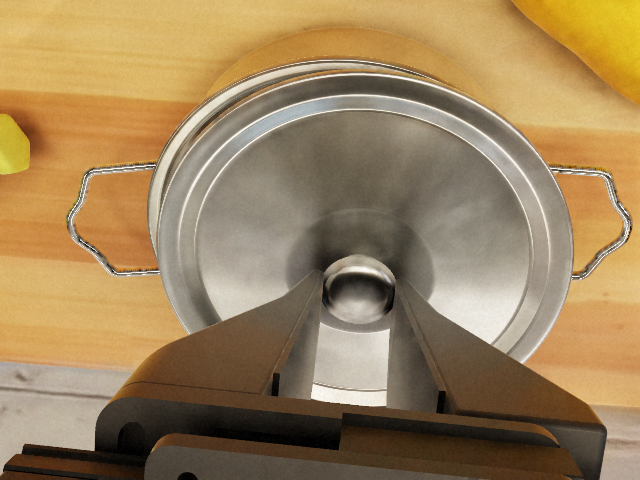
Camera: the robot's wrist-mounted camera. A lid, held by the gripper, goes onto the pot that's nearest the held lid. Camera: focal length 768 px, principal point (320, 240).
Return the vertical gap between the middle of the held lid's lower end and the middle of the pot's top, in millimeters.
9

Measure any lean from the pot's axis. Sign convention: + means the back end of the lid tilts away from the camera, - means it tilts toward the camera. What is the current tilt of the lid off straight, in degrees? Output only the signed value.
-6

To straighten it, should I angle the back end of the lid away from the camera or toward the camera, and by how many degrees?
Away from the camera, 6 degrees

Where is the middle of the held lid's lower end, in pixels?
(360, 264)

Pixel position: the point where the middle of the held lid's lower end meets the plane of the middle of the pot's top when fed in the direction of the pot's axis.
(361, 242)

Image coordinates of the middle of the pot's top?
(340, 241)

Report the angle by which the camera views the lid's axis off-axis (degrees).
34

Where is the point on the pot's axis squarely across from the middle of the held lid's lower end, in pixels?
(339, 263)

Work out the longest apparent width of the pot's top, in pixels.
397

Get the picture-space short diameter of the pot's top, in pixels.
317

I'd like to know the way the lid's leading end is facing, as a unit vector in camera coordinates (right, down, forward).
[0.09, -0.53, 0.85]

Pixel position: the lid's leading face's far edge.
(349, 413)
